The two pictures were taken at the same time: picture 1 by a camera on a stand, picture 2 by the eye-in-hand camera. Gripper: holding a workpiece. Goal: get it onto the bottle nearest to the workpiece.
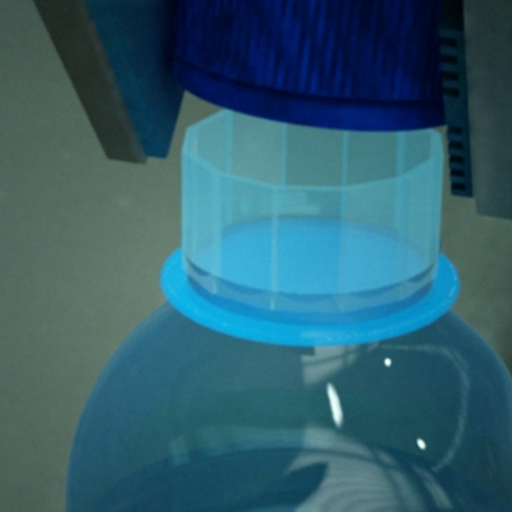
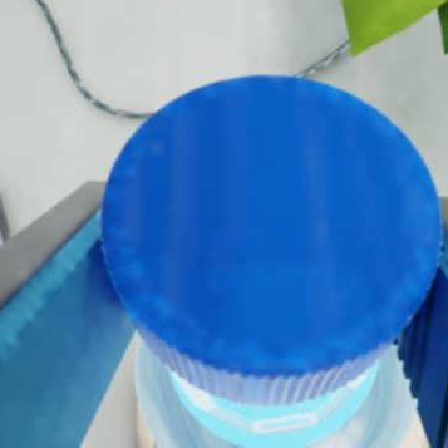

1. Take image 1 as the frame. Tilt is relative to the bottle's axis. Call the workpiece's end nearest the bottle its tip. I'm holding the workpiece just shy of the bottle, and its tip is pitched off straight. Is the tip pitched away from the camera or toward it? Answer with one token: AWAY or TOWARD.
TOWARD
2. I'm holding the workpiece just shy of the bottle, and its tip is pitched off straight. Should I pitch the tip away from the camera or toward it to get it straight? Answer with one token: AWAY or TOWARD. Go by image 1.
AWAY
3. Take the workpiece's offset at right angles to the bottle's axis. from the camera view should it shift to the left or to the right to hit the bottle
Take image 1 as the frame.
to the left
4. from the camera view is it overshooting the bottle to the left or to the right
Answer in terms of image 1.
to the right
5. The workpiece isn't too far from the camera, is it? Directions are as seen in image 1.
Yes, it is.
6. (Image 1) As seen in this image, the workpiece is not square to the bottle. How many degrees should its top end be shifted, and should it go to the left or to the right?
5 degrees, to the left
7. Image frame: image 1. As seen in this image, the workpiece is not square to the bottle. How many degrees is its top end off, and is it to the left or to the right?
5 degrees, to the right
